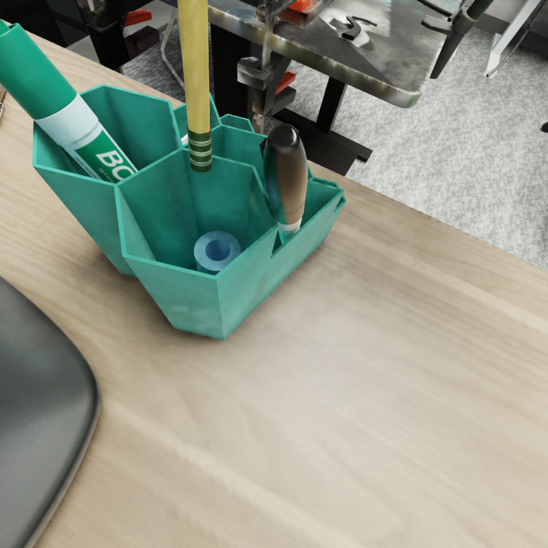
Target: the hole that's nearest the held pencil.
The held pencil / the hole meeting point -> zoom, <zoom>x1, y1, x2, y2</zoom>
<zoom>80, 60, 300, 280</zoom>
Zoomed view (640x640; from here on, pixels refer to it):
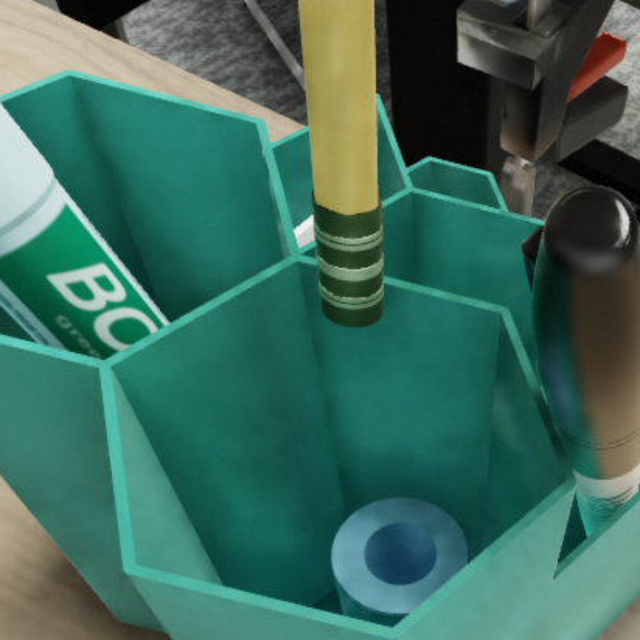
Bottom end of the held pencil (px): [352, 310]
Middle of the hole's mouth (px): [400, 553]
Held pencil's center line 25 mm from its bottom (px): [341, 98]
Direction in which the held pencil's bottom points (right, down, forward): [-0.17, 0.57, 0.81]
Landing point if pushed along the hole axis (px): [380, 520]
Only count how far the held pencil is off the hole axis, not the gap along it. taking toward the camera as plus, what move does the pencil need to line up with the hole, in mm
+7.4 mm
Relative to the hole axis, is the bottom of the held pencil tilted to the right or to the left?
Left
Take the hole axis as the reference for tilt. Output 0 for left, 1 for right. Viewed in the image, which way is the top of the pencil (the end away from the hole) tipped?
1
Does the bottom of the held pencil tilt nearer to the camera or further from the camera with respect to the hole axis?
Nearer
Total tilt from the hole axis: 9 degrees
